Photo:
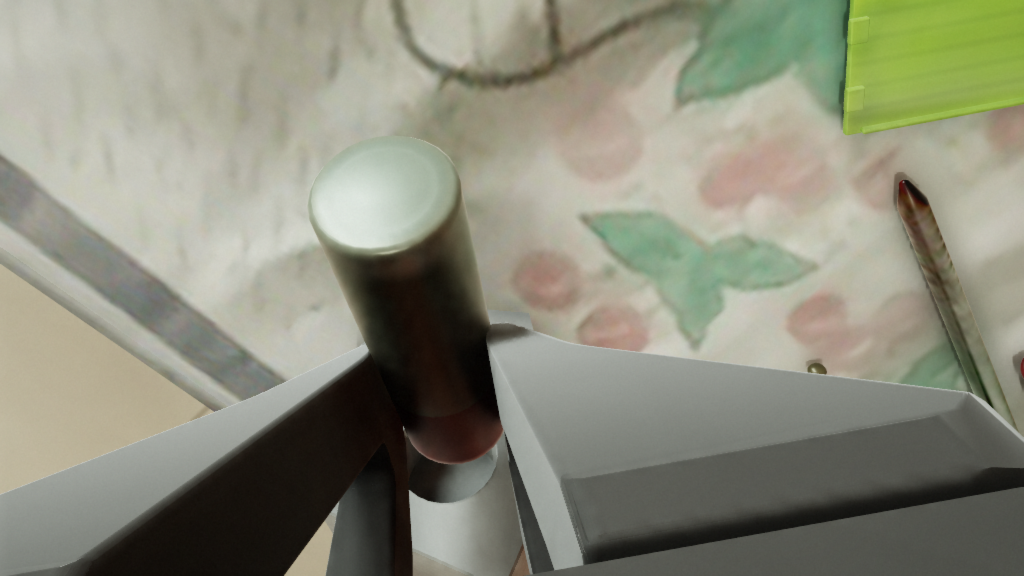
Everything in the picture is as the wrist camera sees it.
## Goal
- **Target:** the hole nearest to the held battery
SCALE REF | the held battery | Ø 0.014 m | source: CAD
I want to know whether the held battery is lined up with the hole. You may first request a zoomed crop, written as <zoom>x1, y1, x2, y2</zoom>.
<zoom>200, 106, 670, 576</zoom>
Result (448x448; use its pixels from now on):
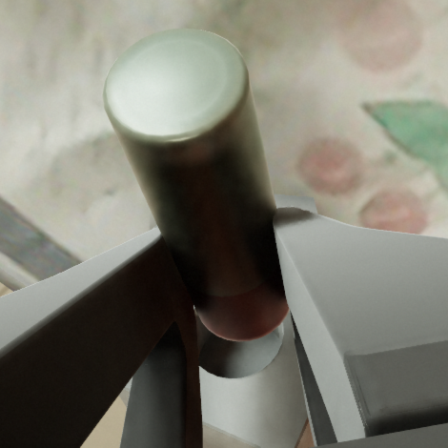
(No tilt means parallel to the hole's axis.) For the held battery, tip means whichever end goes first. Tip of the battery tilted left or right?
Right
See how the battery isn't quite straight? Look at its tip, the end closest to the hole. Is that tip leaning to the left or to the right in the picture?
Right
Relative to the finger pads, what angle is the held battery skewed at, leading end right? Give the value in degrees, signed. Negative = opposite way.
0
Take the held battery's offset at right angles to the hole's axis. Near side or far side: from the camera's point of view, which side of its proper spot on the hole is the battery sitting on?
Near side
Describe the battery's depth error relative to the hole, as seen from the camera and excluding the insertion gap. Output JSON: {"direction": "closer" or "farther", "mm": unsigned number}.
{"direction": "closer", "mm": 1.7}
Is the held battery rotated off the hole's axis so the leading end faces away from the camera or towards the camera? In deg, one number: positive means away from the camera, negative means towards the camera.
-1
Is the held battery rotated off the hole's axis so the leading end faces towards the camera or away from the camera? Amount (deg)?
1° towards
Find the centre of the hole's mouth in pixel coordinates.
[234, 331]
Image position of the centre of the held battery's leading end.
[245, 300]
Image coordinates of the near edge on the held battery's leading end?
[254, 343]
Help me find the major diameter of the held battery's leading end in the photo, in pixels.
93
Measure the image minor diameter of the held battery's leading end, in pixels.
84
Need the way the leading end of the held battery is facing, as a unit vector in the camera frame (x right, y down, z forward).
[0.09, 0.54, 0.83]
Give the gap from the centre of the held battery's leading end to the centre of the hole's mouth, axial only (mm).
14.2
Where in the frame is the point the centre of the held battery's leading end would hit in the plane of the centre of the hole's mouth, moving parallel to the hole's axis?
[252, 337]
